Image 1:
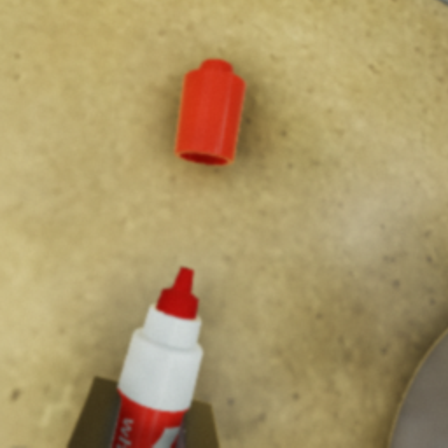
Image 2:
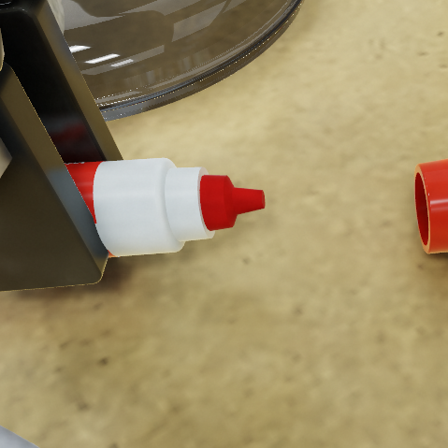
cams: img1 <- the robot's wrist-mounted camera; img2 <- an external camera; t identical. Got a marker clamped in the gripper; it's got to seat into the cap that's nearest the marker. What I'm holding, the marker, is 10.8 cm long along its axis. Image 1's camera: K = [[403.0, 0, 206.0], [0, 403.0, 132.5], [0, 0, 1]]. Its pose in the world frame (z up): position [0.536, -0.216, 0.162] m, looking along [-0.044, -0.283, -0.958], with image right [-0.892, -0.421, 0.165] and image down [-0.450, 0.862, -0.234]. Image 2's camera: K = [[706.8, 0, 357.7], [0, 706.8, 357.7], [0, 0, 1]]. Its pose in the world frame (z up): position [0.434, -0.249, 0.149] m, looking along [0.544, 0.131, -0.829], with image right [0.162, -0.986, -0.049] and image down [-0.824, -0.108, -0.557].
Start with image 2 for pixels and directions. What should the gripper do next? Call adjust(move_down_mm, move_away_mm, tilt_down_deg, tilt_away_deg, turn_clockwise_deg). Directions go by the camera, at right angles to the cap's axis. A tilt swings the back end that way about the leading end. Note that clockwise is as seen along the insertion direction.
adjust(5.4, 3.8, 3, -6, 0)
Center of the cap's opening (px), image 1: (203, 158)
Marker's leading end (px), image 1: (187, 268)
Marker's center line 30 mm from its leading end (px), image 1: (150, 407)
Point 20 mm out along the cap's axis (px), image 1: (193, 233)
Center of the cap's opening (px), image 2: (421, 209)
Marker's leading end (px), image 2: (263, 199)
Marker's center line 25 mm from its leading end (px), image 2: (124, 208)
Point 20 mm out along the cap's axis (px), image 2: (313, 223)
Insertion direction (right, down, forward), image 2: [0.99, -0.14, 0.04]
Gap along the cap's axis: 28.2 mm
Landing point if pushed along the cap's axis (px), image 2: (421, 178)
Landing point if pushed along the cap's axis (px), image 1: (204, 153)
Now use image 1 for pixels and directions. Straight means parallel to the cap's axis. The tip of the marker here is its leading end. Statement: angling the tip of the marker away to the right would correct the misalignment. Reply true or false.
false
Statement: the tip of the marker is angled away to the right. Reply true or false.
true
